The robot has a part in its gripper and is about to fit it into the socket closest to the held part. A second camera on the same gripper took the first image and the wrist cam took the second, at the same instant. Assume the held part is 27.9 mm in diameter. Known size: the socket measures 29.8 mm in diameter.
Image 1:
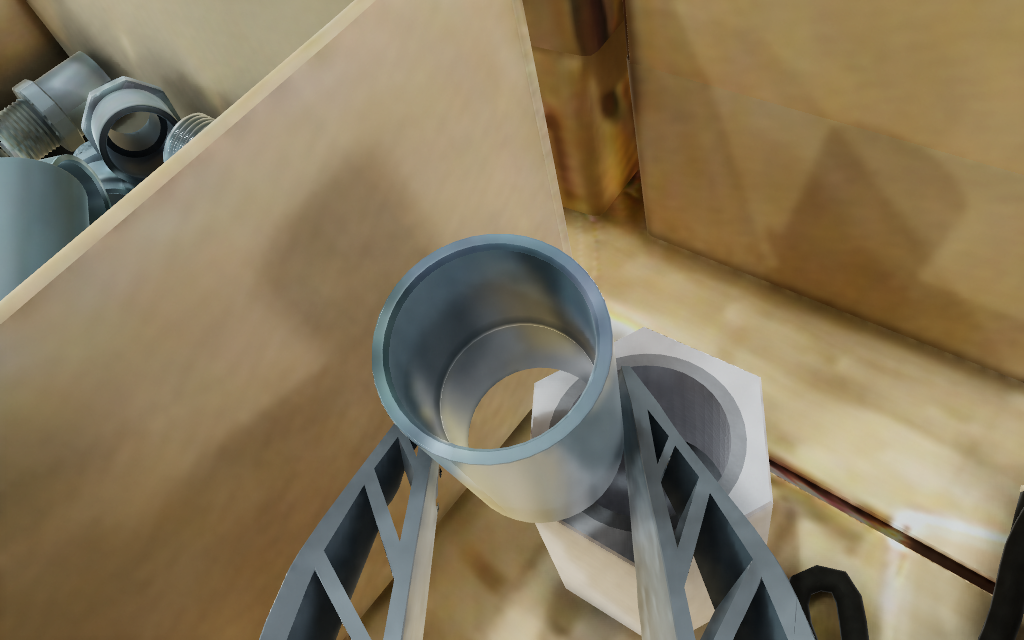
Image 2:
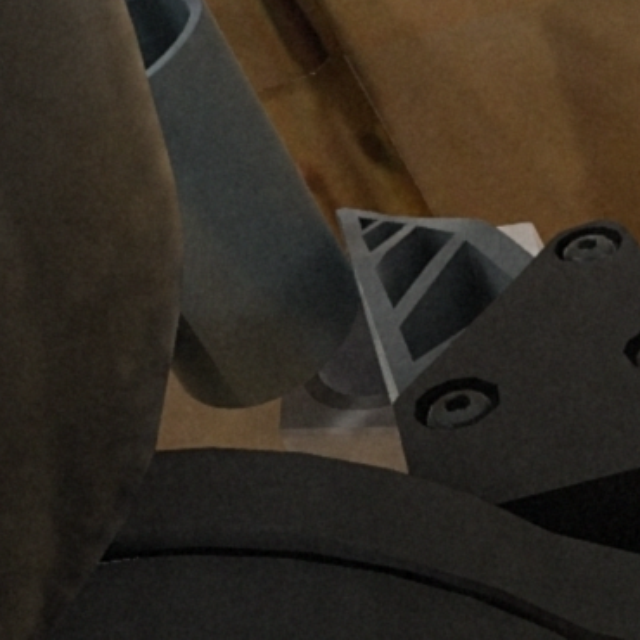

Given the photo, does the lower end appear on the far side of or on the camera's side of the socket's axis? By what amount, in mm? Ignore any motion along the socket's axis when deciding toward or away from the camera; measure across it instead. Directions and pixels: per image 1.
camera's side, 1.2 mm

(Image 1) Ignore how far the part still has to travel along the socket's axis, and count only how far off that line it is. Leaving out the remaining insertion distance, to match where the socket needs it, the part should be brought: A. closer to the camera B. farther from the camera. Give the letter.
B

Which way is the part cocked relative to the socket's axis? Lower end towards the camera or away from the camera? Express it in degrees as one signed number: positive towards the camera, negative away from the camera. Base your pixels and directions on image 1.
-13.8

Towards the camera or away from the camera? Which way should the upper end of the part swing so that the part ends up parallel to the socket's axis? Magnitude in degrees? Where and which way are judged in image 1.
away, 13.8 deg
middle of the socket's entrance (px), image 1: x=644, y=437
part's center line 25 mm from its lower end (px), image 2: x=184, y=190
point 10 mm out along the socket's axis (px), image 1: x=640, y=410

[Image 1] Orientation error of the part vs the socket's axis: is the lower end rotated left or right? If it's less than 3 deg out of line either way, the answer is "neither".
neither

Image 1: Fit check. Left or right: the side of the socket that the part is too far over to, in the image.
Left

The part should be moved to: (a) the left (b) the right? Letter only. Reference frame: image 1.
b
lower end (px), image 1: x=539, y=438
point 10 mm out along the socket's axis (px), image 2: x=378, y=263
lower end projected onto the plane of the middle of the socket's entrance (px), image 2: x=305, y=389
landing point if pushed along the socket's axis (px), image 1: x=550, y=467
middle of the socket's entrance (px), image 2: x=410, y=320
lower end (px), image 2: x=266, y=323
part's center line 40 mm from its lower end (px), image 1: x=501, y=364
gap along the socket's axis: 11.6 mm
